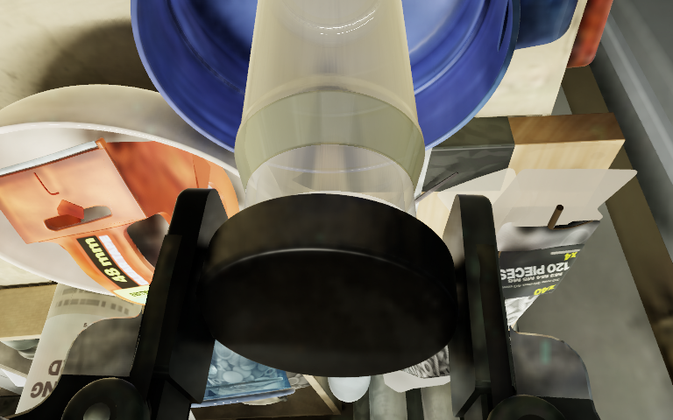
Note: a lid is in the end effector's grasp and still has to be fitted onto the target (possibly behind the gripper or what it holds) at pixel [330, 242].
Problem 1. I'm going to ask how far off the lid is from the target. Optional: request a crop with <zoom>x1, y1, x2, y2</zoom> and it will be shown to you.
<zoom>70, 0, 450, 380</zoom>
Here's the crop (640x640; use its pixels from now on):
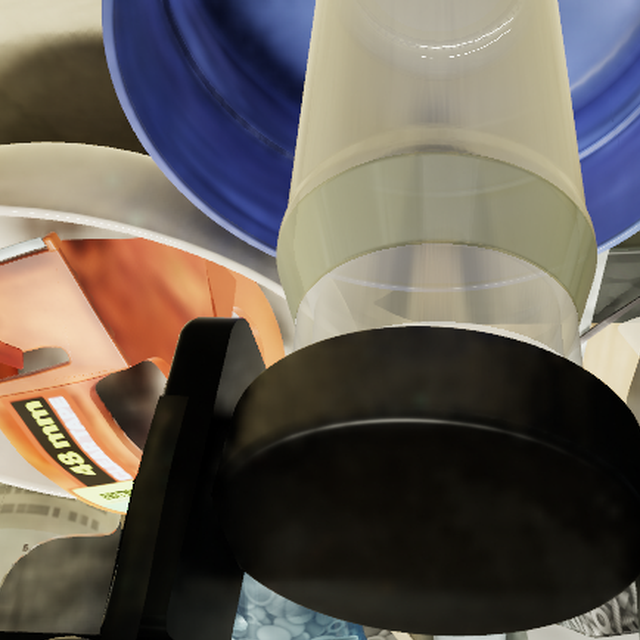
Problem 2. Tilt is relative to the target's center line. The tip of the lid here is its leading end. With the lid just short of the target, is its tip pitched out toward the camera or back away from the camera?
Back away from the camera
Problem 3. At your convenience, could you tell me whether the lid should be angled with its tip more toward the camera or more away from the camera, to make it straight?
Toward
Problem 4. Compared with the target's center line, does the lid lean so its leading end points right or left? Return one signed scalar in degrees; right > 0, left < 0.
4.0
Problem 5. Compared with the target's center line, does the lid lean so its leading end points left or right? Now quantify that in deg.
4.0° right
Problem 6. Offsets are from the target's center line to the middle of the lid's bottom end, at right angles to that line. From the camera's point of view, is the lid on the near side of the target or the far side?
The near side.
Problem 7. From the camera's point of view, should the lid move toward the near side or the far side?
Toward the far side.
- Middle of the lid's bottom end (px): (437, 464)
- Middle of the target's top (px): (437, 408)
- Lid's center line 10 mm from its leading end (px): (430, 538)
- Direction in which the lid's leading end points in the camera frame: [0.06, -0.75, 0.66]
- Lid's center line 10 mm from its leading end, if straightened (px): (437, 543)
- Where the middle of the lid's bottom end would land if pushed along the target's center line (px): (436, 382)
